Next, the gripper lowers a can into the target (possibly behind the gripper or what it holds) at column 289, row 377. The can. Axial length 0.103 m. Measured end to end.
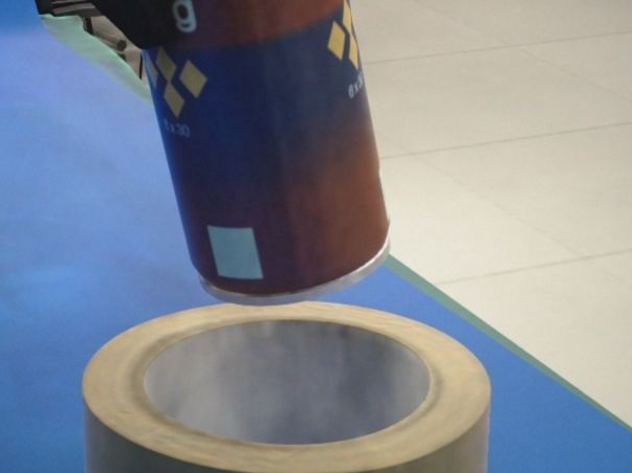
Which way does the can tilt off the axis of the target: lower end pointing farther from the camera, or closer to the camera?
Farther

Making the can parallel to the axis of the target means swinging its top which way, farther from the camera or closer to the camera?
Farther

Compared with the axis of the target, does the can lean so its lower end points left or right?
Right
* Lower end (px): (294, 259)
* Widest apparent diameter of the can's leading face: 194 px
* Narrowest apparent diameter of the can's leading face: 82 px
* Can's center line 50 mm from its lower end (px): (256, 80)
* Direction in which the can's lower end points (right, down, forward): [0.19, 0.89, 0.42]
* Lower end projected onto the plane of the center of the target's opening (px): (292, 378)
